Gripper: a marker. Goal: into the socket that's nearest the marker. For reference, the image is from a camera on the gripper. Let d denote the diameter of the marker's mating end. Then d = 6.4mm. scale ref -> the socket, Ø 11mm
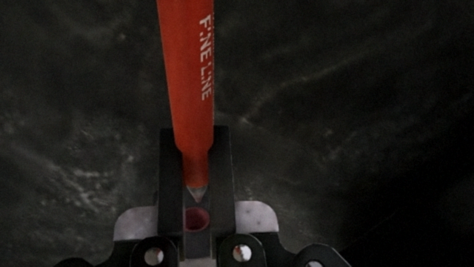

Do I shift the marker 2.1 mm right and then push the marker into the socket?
No. That move goes the wrong way. Tilt the marker's rear end 16° away from the camera, pivoting on its leading end. Shift the marker 2.1 mm left. Then guide it straight in.
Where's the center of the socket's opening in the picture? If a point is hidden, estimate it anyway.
(194, 219)
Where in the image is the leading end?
(198, 201)
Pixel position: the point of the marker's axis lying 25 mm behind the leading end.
(196, 169)
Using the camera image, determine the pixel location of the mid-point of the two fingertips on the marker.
(195, 145)
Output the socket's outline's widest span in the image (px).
27
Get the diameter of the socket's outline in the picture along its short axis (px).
21
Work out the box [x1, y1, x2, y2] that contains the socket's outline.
[180, 208, 207, 229]
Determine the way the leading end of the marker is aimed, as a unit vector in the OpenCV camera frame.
[-0.04, 0.57, 0.82]
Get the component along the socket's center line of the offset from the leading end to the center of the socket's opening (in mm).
10.6
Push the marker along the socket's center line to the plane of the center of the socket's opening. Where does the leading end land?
(199, 218)
